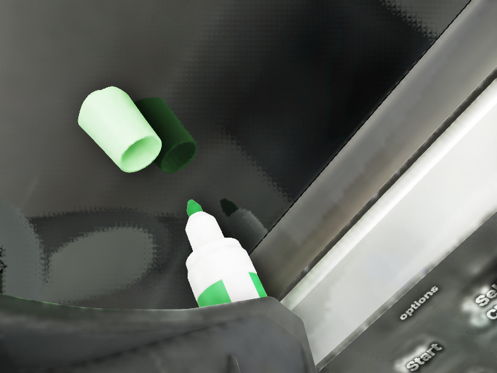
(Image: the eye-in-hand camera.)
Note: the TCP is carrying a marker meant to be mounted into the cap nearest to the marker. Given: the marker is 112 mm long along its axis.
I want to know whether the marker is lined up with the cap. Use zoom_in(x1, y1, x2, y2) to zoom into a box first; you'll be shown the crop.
zoom_in(60, 70, 290, 300)
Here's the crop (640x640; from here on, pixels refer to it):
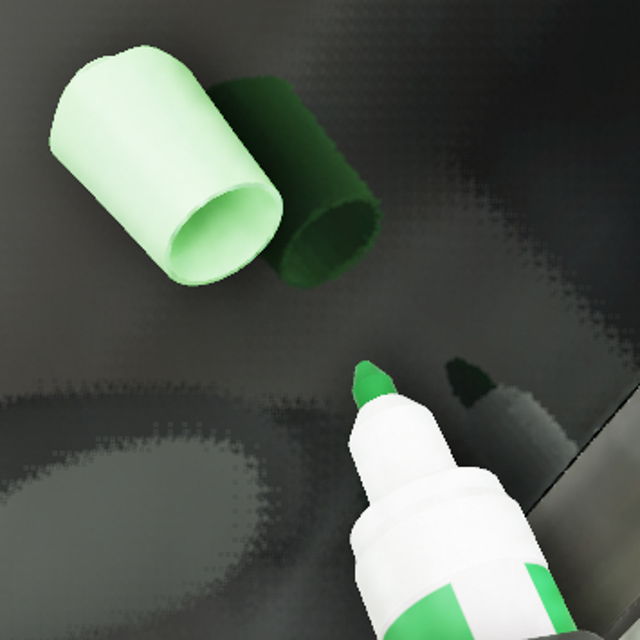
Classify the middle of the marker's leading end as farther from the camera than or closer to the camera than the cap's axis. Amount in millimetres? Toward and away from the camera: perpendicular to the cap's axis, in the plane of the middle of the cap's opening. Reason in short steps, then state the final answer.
Leading end at (362, 364), cap at (225, 234)
Gap along the axis ≈ 23.8 mm
Pushed straight in, it lands at (241, 220)
Its miss has a component of 0.7 px closer to the camera
Scale that way ≈ 4.99 px/mm
Offset = 0.7 / 4.99 = 0.1 mm
So: Closer, 0.1 mm
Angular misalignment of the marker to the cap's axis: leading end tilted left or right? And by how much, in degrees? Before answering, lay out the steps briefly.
Leading end at (362, 364)
30 mm back along its center line: (466, 608)
If it were straight, that would be at (540, 575)
The difference has a component of 76.9 px left
At about 10.47 px/mm, that's 76.9 / 10.47 = 7.3 mm
Its tail end leans asin(7.3 / 30) = 14° that way, so its leading end points right
So: Right, 14 degrees
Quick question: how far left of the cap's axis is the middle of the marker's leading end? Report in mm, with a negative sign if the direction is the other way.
-2.5
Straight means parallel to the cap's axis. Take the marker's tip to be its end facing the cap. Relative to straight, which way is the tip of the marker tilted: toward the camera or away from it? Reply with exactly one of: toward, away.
away
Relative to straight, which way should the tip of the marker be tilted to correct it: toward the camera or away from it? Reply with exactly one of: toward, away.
toward
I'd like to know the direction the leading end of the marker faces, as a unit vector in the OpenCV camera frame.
[-0.40, -0.75, 0.52]
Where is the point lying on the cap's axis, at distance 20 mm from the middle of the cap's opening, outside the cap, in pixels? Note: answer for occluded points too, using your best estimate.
(324, 355)
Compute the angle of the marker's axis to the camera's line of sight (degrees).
57 degrees
